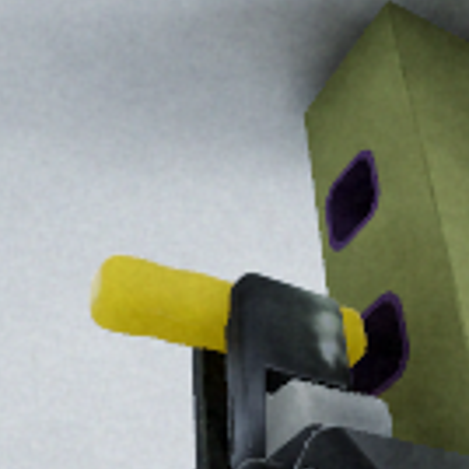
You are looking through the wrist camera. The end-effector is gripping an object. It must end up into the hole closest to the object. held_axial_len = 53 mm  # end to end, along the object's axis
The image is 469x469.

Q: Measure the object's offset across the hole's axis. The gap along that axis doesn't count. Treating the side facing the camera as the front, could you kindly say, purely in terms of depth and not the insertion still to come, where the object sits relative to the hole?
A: In front of it

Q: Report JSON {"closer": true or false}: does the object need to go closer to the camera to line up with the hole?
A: {"closer": false}
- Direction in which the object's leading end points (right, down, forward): [0.85, 0.19, 0.50]
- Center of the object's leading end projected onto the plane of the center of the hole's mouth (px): [382, 351]
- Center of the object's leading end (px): [354, 344]
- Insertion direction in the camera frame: [0.84, 0.21, 0.49]
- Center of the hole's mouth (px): [375, 348]
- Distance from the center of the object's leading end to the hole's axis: 2.8 mm
